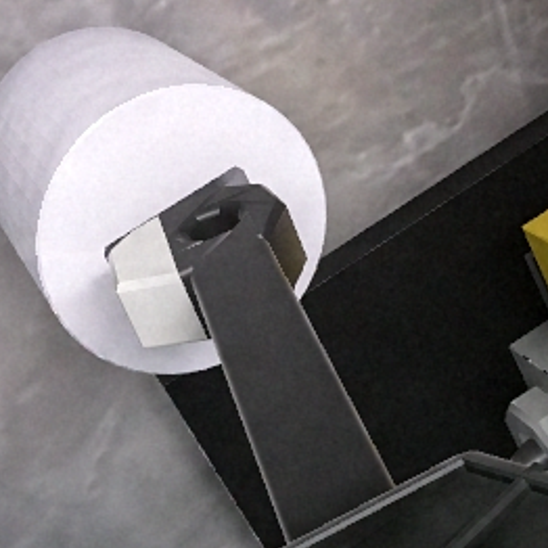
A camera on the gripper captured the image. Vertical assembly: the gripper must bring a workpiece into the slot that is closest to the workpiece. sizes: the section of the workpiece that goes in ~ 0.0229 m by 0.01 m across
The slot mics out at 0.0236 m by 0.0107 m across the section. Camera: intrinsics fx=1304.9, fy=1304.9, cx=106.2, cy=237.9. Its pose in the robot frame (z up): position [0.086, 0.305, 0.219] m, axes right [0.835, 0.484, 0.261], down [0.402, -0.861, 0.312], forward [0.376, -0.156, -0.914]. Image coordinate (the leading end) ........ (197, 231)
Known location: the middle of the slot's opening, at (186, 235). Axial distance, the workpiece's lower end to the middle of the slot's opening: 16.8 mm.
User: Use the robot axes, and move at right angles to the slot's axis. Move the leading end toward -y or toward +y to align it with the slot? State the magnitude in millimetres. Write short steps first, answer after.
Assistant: Move to the right ≈ 4.3 mm, along [0.87, 0.50, 0.00]
Move toward the bottom of the picture ≈ 6.4 mm, along [0.50, -0.87, 0.00]
y: 4.3 × 0.5 + 6.4 × -0.87 = -3.4 mm
So: -y, 3.4 mm
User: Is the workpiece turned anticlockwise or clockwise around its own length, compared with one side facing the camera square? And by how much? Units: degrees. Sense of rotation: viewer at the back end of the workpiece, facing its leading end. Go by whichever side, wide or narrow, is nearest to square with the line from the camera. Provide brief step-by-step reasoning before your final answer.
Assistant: Across its leading end, its midline runs from (147, 253) to (247, 210)
Square to the camera, that would run from (147, 252) to (248, 211)
So it's rolled about 1° anticlockwise
So: Anticlockwise, 1 deg
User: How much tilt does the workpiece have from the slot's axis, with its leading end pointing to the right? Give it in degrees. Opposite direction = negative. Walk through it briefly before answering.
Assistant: Leading end at (197, 231)
50 mm back along its center line: (284, 443)
If it were straight, that would be at (367, 393)
The difference has a component of 77.9 px to the left
At about 9.75 px/mm, that's 77.9 / 9.75 = 8.0 mm
Its back end leans asin(8.0 / 50) = 9° that way, so its leading end points to the right
So: 9
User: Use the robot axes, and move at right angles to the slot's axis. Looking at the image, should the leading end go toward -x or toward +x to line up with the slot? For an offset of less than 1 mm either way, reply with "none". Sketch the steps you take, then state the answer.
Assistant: Move to the right ≈ 4.3 mm, along [0.87, 0.50, 0.00]
Move toward the bottom of the picture ≈ 6.4 mm, along [0.50, -0.87, 0.00]
x: 4.3 × 0.87 + 6.4 × 0.5 = 6.9 mm
So: +x
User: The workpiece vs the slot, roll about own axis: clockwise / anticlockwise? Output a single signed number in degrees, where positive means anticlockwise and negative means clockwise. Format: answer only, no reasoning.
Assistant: -5
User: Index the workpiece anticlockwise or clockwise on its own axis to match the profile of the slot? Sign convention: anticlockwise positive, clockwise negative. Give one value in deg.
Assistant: 5
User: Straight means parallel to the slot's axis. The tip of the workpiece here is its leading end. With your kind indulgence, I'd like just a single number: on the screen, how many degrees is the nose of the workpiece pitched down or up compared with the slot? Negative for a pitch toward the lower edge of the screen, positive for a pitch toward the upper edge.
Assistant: +5°
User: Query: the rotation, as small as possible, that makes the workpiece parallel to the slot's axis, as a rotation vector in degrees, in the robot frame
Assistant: [-9, 5, 0]
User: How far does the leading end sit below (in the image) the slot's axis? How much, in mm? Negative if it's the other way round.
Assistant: -6.4
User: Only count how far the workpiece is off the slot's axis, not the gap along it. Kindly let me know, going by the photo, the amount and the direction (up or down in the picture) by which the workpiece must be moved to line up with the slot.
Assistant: Down, 6.4 mm
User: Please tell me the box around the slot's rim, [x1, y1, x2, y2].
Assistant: [100, 162, 270, 307]
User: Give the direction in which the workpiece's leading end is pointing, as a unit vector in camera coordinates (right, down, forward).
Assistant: [-0.10, -0.41, 0.91]
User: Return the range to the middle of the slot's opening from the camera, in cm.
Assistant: 18.9 cm
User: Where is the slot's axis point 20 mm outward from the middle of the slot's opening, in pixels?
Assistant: (235, 283)
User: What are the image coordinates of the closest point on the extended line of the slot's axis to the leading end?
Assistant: (227, 275)
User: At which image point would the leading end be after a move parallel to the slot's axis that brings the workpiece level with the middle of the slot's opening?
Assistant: (159, 195)
